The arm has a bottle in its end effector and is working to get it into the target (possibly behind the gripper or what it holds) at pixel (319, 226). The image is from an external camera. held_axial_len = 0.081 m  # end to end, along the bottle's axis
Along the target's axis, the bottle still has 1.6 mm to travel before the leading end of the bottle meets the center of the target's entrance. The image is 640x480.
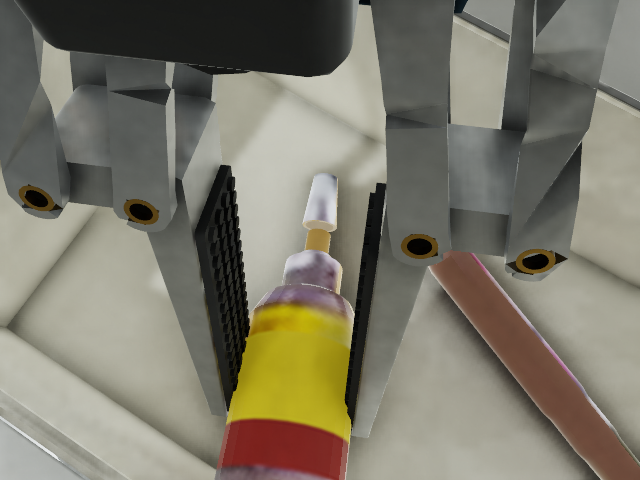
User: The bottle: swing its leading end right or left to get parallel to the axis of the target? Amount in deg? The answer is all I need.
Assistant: 1.0° left
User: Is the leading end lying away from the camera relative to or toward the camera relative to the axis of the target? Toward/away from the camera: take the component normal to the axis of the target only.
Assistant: Away
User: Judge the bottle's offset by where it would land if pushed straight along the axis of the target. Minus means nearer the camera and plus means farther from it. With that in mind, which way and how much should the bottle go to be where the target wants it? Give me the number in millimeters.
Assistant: -3.9 mm
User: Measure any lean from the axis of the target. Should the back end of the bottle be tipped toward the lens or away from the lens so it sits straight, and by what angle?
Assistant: Away from the lens, 13.7°
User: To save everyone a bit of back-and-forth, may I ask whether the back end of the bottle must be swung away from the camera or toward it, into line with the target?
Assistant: Away
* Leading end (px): (319, 235)
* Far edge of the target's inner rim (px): (318, 230)
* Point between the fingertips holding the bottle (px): (295, 386)
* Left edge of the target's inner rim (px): (305, 224)
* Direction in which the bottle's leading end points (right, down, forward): [0.13, -0.84, 0.53]
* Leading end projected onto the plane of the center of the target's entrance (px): (319, 230)
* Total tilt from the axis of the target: 13.7°
